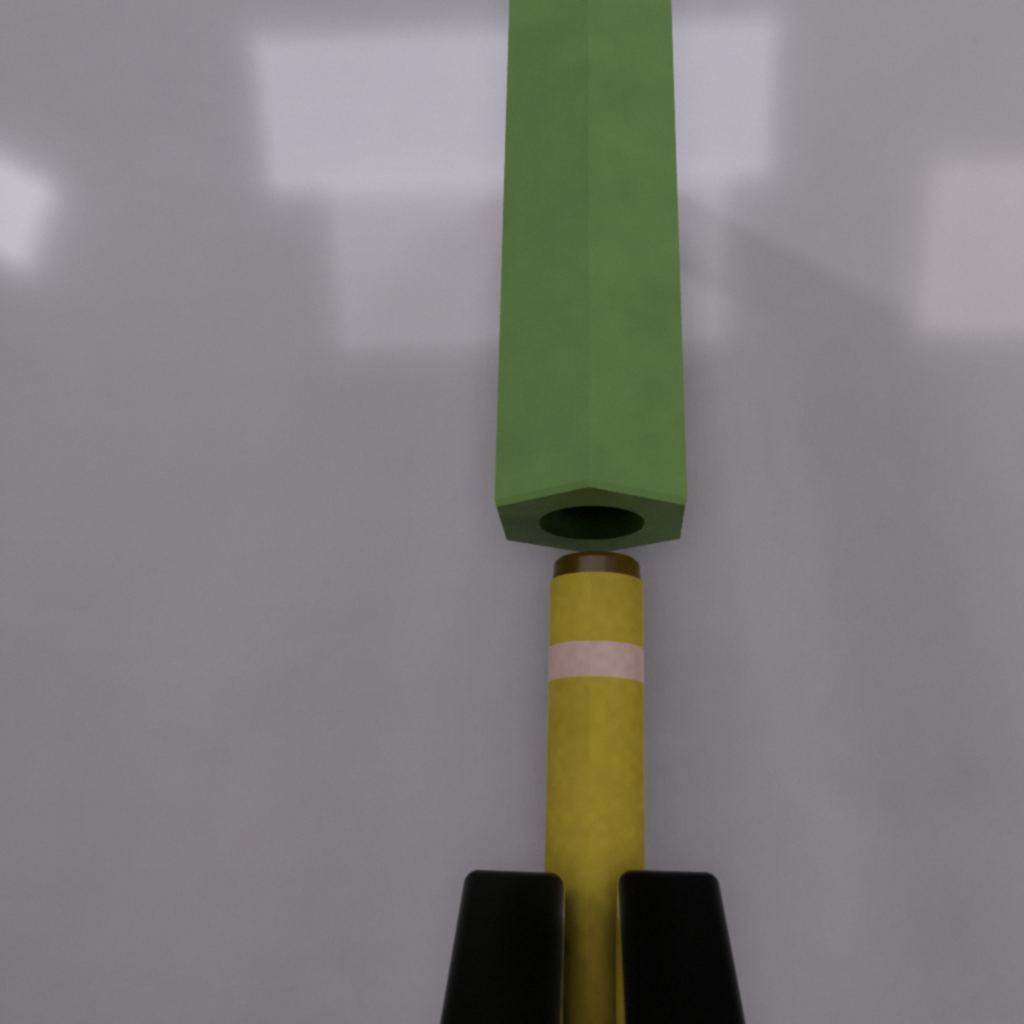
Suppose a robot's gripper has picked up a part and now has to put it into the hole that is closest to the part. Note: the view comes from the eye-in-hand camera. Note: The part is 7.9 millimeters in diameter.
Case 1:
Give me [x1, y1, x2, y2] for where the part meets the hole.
[290, 440, 850, 1000]
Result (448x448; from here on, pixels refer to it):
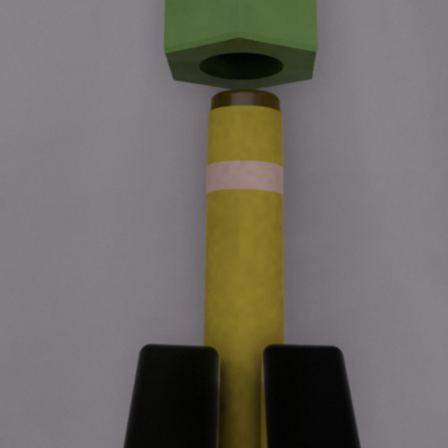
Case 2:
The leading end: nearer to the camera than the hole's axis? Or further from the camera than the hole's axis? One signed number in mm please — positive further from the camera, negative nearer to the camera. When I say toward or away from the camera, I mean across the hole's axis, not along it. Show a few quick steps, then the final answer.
Leading end at (245, 97), hole at (241, 66)
Gap along the axis ≈ 2.7 mm
Pushed straight in, it lands at (245, 73)
Its miss has a component of 6.5 px further from the camera
Scale that way ≈ 2.98 px/mm
Offset = 6.5 / 2.98 = 2.2 mm
Answer: 2.2
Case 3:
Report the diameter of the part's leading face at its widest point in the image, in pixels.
70 px
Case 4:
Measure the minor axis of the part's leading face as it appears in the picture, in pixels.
18 px
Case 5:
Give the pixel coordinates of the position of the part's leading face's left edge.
(210, 96)
